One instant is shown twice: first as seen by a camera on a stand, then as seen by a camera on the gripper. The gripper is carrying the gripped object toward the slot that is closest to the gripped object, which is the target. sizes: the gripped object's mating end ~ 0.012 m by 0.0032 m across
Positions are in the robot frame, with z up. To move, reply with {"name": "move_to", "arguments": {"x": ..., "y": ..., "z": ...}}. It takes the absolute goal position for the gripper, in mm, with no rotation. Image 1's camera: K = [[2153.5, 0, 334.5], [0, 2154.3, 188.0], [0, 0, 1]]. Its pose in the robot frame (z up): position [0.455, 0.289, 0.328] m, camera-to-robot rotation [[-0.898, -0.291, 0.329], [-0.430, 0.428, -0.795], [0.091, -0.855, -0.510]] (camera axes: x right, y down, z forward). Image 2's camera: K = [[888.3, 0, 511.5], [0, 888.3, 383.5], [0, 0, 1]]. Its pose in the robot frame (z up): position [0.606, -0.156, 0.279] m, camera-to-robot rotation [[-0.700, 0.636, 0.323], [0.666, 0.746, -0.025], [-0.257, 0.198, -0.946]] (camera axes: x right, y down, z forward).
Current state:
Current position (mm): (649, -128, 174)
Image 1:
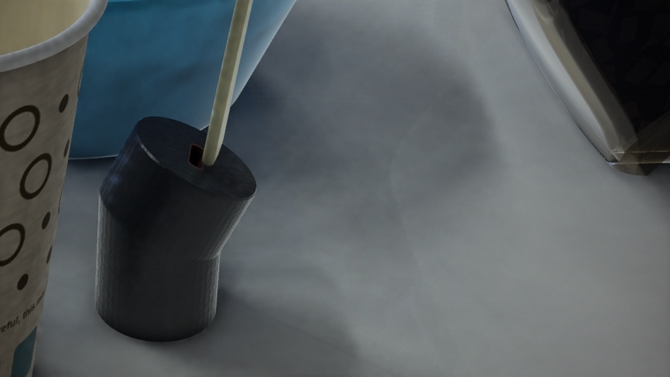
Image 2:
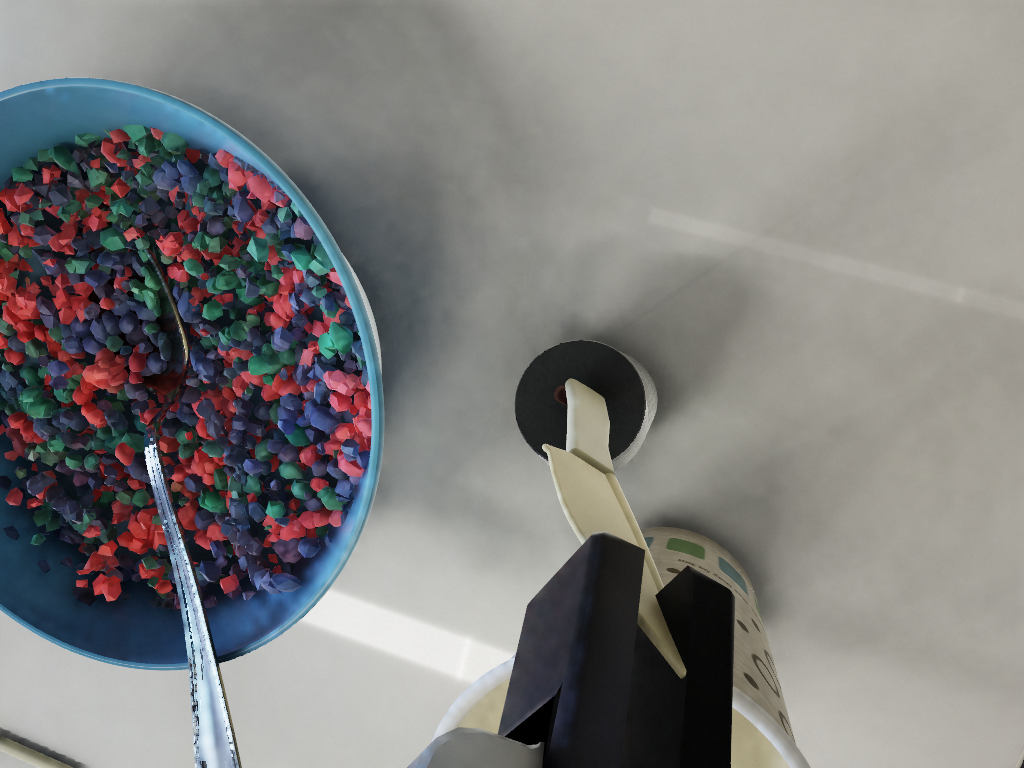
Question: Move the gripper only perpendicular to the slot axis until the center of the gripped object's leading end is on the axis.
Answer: {"name": "move_to", "arguments": {"x": 652, "y": -127, "z": 175}}
